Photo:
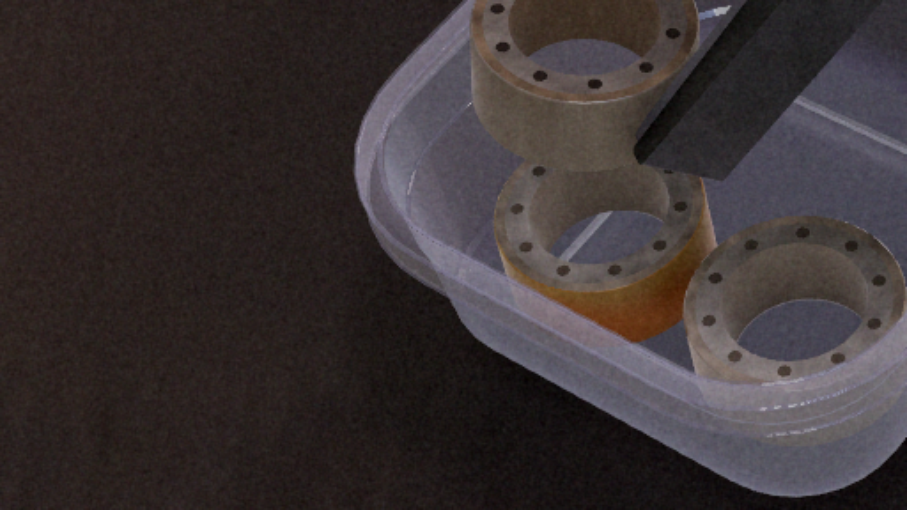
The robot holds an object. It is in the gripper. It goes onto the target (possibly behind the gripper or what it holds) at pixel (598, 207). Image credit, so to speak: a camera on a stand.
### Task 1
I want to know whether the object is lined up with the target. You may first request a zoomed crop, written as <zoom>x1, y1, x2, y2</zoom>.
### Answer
<zoom>370, 0, 790, 420</zoom>
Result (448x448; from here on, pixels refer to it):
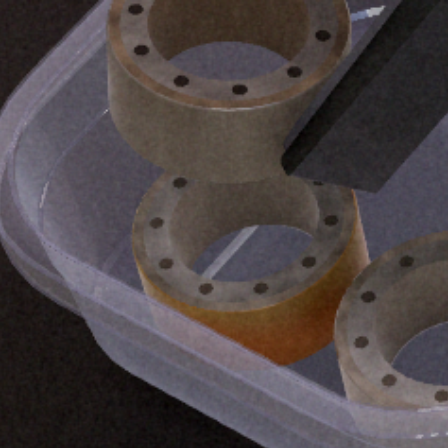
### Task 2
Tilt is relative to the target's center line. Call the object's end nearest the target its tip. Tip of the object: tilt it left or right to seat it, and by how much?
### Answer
Right by 10.3°
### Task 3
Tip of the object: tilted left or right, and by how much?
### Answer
Left by 10.3°
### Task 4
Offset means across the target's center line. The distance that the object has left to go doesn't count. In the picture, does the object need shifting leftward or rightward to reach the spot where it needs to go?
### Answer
It needs shifting leftward.
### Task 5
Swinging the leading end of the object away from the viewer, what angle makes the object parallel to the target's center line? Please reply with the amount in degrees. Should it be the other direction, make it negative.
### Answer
0.8
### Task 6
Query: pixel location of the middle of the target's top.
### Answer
[243, 221]
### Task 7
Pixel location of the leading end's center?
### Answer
[228, 97]
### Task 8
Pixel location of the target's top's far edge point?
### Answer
[221, 138]
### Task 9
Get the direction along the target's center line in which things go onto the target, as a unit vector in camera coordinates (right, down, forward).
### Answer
[0.20, 0.62, 0.76]
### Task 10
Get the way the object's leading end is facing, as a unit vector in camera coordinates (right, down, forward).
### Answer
[0.03, 0.66, 0.75]
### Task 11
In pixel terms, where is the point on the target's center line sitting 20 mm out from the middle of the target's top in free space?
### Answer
[224, 149]
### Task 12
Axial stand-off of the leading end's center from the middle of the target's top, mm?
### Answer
32.3 mm
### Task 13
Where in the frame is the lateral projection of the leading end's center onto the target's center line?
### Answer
[211, 103]
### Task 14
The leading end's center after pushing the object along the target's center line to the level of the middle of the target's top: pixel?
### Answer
[258, 216]
